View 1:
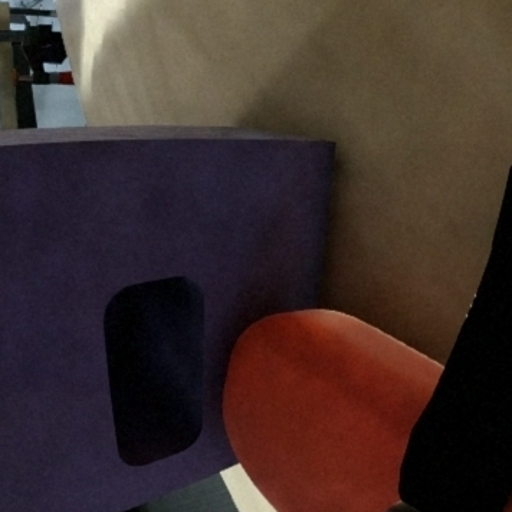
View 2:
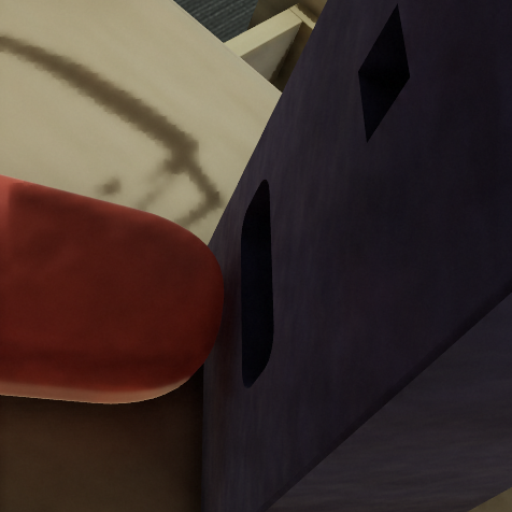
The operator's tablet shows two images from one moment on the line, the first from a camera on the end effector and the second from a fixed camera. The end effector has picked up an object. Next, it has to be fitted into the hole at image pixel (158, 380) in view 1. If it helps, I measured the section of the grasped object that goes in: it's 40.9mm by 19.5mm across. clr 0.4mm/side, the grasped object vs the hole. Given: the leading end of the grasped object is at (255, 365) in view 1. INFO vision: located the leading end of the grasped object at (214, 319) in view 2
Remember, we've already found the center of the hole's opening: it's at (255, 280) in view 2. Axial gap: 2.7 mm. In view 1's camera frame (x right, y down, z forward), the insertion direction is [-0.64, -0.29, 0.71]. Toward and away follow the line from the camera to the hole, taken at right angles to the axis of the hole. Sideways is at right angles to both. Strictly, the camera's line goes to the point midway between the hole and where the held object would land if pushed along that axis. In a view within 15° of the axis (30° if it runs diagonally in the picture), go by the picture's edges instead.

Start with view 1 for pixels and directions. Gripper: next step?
Tilt the object's back end 4° toward the top of the picture, pivoting on its leading end. Turn it 7° anticlockwise, as seen from its back end. Shift the object 15.5 mm toward the bottom of the picture and 15.2 mm nearer to the camera. Then push it straight in.
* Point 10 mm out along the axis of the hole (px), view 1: (184, 407)
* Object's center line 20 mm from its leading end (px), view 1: (316, 419)
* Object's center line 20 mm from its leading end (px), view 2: (119, 302)
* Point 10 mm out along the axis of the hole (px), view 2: (205, 273)
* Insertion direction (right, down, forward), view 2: [0.89, 0.15, 0.43]
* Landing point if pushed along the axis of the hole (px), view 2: (226, 320)
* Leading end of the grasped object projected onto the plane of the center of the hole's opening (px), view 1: (248, 359)
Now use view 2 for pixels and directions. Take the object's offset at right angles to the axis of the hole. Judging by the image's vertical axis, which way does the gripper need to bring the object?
Up
